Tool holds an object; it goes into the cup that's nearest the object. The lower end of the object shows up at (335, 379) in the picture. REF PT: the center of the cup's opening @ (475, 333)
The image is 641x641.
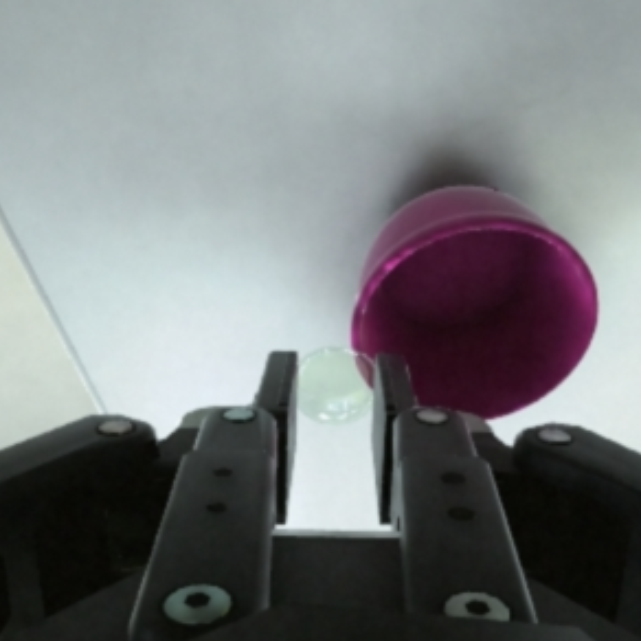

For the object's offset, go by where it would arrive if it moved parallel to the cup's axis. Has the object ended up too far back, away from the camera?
No
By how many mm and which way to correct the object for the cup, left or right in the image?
33 mm right
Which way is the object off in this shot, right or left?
It's off to the left.
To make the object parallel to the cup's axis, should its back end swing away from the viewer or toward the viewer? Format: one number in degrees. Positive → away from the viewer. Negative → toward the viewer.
6
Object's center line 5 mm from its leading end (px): (335, 392)
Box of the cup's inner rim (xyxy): [359, 229, 590, 418]
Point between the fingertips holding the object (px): (334, 399)
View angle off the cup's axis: 38 deg
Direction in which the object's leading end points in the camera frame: [-0.03, -0.58, 0.81]
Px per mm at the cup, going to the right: 4.3
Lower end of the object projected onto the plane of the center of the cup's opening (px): (331, 336)
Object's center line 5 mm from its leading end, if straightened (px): (336, 394)
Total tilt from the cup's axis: 6 deg
